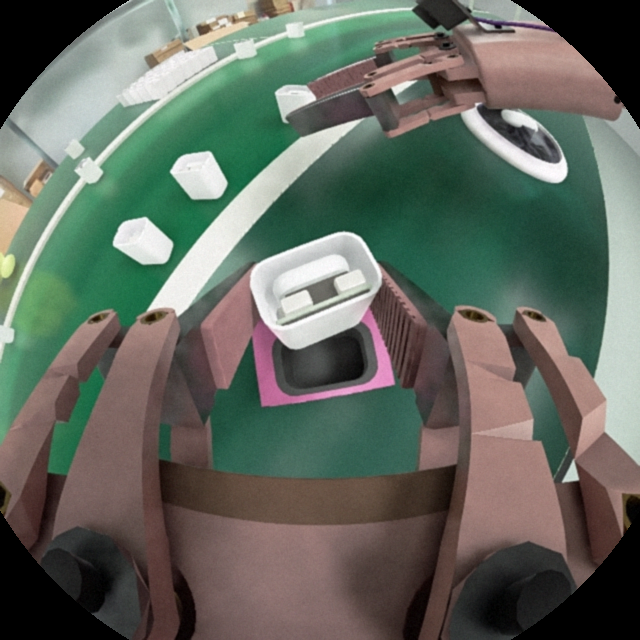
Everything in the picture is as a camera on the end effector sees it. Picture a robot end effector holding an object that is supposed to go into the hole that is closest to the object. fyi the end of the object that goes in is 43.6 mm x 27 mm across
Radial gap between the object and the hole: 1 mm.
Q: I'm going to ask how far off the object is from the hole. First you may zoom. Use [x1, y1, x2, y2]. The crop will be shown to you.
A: [230, 230, 450, 450]
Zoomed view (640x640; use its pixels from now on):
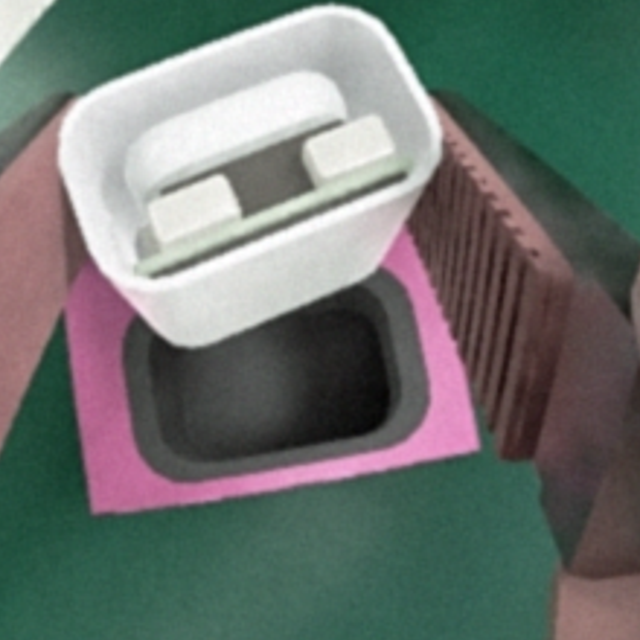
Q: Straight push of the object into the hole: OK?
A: No. Tilt the object's rear end 5 deg left, pivoting on its bottom. Turn it 13 deg clockwise, as seen from its rear end. Move the object 2.0 mm right and 21.0 mm down in the image. Then push it straight in.
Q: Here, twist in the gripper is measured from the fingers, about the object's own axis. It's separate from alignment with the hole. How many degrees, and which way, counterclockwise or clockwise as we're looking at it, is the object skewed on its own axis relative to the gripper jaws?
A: 23 degrees counterclockwise
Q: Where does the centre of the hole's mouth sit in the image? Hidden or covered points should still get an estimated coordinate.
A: (272, 372)
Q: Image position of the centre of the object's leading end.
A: (255, 246)
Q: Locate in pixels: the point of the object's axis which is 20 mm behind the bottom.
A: (253, 208)
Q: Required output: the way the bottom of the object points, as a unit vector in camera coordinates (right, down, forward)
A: [0.01, 0.26, 0.96]
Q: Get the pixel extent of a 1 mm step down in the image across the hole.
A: 5.4
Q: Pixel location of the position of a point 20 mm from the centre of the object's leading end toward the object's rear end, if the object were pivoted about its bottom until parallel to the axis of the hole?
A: (241, 211)
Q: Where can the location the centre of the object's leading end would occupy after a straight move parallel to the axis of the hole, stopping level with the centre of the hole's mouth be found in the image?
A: (261, 261)
